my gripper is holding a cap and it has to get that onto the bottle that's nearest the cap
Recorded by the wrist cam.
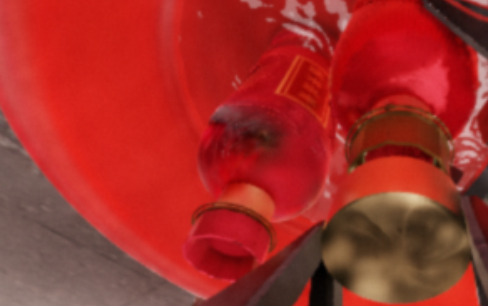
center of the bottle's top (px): (397, 184)
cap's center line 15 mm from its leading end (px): (396, 240)
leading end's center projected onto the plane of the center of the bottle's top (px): (399, 180)
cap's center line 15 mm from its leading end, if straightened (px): (396, 245)
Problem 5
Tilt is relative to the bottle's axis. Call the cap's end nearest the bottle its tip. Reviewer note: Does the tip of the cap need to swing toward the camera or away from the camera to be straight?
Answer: The tip needs to swing 9° toward the camera.
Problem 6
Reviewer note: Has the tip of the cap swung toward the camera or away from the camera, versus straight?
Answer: The tip has swung 9° away from the camera.
